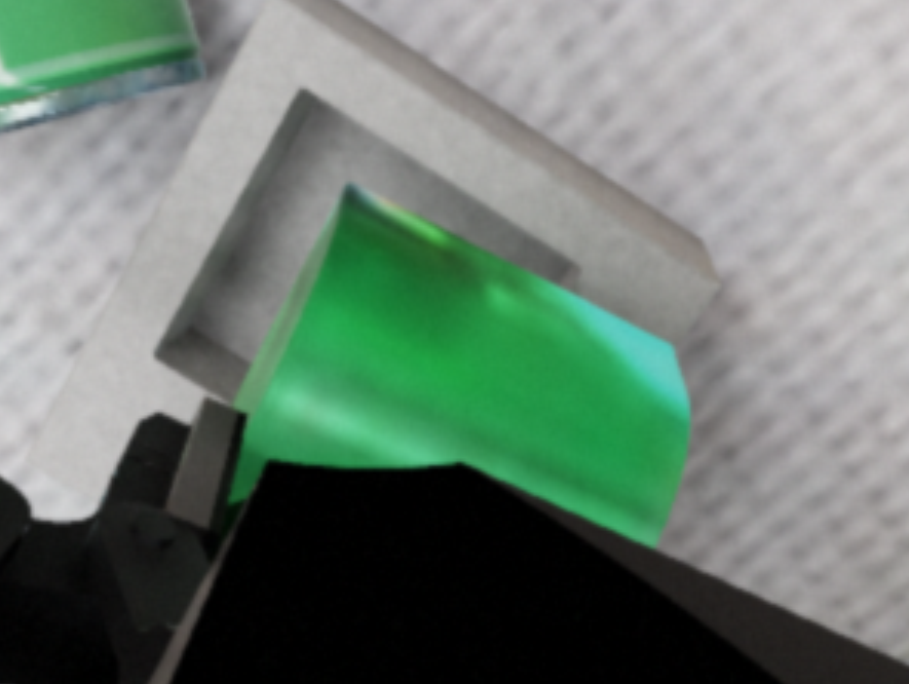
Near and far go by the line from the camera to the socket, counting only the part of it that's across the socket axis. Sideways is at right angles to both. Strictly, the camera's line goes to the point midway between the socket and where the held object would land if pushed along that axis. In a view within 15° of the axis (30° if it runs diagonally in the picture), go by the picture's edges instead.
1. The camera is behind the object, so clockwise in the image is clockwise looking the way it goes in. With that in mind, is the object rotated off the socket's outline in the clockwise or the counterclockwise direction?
It's rotated off in the counterclockwise direction.
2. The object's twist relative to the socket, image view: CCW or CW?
CCW
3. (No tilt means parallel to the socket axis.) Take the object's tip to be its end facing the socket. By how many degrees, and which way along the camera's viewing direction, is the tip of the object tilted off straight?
7° toward the camera
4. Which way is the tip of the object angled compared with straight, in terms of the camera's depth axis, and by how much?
Toward the camera, 7°
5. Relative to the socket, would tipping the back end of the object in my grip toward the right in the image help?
No
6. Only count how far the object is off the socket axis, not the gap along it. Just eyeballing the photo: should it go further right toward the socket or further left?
It should go further left.
